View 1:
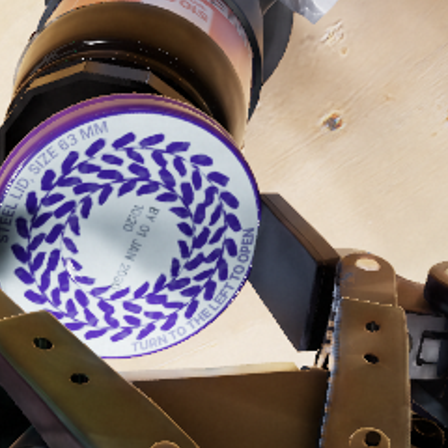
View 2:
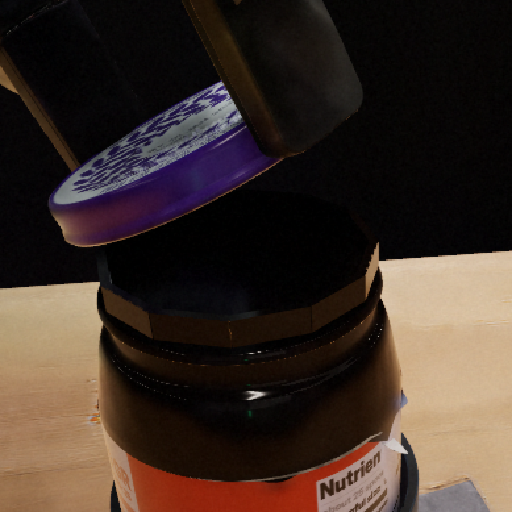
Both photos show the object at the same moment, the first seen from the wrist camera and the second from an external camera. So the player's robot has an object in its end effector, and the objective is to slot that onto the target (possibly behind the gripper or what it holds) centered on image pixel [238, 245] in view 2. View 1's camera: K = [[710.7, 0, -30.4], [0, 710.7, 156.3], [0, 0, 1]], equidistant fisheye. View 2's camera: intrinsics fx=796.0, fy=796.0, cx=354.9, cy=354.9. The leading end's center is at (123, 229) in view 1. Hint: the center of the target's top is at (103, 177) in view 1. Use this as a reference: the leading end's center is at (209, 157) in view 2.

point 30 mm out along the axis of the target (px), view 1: (73, 249)
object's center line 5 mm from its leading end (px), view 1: (127, 238)
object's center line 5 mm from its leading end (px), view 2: (197, 135)
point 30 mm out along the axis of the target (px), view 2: (223, 103)
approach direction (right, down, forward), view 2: [0.01, 0.82, 0.57]
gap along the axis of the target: 16.5 mm
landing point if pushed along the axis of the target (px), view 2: (218, 229)
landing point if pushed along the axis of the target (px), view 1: (136, 190)
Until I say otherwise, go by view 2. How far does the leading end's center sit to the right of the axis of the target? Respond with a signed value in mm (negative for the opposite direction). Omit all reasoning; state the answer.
-3.9
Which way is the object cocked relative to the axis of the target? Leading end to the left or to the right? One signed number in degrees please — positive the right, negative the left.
23
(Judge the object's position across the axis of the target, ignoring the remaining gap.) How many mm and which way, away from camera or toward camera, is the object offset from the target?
8.4 mm away from the camera.
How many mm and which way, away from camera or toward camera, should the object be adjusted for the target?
8.4 mm toward the camera.
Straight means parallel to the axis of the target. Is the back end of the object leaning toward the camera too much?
No
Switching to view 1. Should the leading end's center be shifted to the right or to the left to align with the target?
left
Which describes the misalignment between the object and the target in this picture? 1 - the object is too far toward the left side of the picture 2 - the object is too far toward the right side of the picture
2
